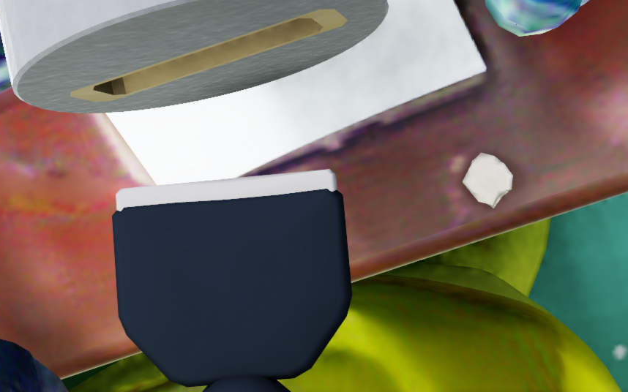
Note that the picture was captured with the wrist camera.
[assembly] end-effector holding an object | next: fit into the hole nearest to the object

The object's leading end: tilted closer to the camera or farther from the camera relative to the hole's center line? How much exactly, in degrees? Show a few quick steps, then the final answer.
If it were straight, the object would be seen about 83° from end-on
It's seen about 85° from end-on
Its back end leans 85 - 83 = 2° farther from the camera, so its leading end points closer to the camera
Answer: 2° closer
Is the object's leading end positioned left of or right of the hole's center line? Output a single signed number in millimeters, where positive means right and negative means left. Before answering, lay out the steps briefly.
Leading end at (227, 180), hole at (206, 58)
Gap along the axis ≈ 23.7 mm
Pushed straight in, it lands at (199, 64)
Its miss has a component of 8.5 px left
Scale that way ≈ 5.14 px/mm
Offset = 8.5 / 5.14 = 1.7 mm
Answer: -1.7
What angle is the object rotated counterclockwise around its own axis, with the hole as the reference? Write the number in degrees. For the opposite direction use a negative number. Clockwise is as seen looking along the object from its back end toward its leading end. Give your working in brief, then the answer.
Across its leading end, its midline runs from (120, 190) to (335, 170)
Matched to the hole, that would run from (129, 191) to (331, 168)
So it's rolled about 14° clockwise
Answer: -14
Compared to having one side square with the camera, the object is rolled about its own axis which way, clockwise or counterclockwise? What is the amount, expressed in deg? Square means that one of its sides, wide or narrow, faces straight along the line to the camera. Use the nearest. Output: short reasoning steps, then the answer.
Across its leading end, its midline runs from (120, 190) to (335, 170)
Square to the camera, that would run from (117, 189) to (334, 171)
So it's rolled about 8° counterclockwise
Answer: 8° counterclockwise
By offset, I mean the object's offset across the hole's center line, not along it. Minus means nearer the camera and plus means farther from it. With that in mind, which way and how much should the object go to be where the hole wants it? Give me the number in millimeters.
-2.7 mm
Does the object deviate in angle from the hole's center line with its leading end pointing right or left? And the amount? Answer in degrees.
9° right
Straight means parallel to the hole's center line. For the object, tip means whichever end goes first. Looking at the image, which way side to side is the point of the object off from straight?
Right
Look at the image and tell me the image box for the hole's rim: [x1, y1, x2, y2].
[86, 15, 326, 96]
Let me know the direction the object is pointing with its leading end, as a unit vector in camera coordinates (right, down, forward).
[-0.09, -0.99, 0.11]
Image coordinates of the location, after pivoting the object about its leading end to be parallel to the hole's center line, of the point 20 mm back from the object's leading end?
(251, 281)
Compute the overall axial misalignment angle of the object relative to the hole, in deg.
9
